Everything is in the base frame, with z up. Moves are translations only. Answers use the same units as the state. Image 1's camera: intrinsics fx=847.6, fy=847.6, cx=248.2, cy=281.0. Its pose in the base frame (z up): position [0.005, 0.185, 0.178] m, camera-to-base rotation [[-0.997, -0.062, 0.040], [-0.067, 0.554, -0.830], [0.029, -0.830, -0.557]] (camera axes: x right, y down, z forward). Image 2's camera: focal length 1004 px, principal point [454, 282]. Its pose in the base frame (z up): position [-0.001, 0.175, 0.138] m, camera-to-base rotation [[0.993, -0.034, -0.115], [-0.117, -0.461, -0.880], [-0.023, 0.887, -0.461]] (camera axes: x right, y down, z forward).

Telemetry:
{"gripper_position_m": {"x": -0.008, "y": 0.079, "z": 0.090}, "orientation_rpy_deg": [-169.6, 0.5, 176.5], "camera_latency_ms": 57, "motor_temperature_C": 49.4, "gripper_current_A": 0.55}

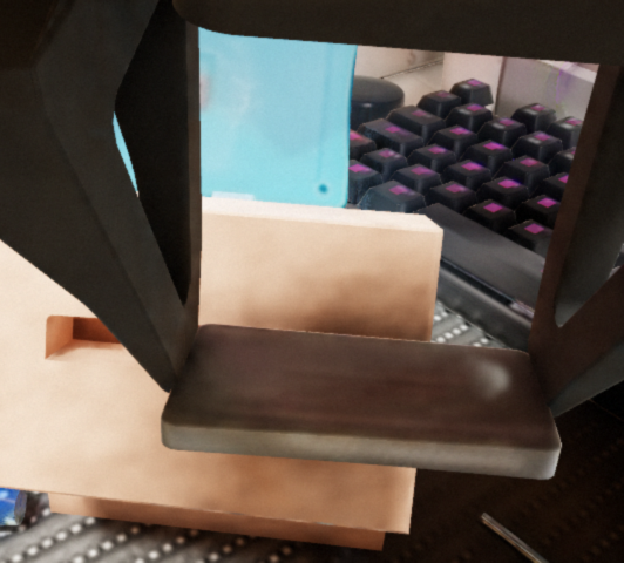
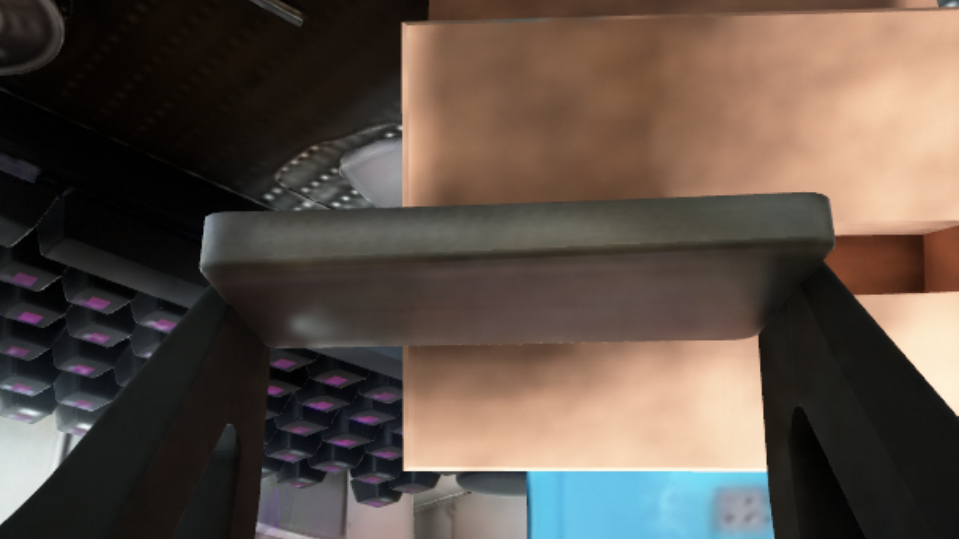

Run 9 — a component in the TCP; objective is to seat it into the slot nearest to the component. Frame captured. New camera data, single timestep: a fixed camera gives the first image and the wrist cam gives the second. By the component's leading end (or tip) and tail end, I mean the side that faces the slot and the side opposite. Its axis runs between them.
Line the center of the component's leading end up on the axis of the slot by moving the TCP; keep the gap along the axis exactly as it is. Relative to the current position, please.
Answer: {"x": 0.030, "y": 0.002, "z": -0.008}
